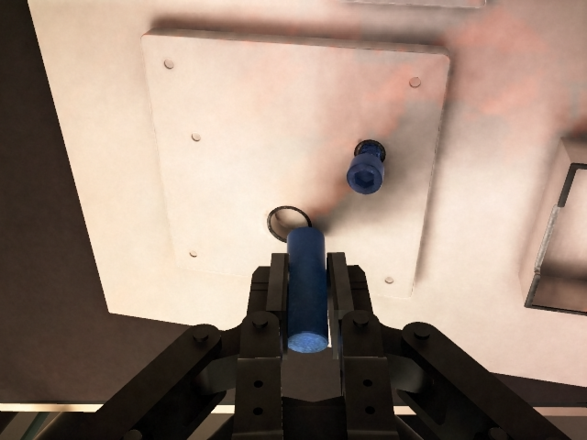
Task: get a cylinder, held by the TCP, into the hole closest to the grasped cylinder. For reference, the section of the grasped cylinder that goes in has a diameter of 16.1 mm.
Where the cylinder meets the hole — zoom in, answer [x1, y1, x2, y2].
[220, 180, 400, 360]
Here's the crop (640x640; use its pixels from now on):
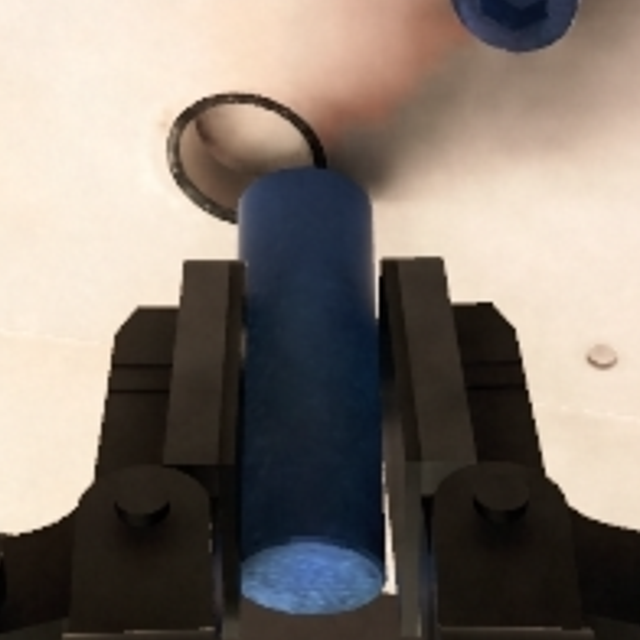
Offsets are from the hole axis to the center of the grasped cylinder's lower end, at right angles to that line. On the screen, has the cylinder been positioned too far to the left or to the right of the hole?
It has been positioned too far to the right.
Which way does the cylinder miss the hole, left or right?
right
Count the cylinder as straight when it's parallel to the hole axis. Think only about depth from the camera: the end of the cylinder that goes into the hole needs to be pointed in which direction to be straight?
Away from the camera
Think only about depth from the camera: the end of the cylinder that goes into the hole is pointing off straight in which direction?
Toward the camera
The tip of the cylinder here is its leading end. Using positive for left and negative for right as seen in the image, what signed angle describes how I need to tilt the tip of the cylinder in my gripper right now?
-14°
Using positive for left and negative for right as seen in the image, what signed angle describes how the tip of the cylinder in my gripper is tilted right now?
14°
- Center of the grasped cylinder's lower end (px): [305, 208]
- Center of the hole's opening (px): [246, 161]
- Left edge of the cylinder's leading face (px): [238, 198]
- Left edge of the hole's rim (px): [179, 138]
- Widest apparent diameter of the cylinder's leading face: 135 px
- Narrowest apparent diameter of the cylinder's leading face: 86 px
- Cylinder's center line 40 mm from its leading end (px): [307, 500]
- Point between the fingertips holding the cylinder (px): [314, 364]
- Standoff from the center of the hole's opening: 5.7 mm
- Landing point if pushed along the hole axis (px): [314, 180]
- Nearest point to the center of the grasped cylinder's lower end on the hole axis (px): [235, 188]
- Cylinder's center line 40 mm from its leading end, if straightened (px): [232, 438]
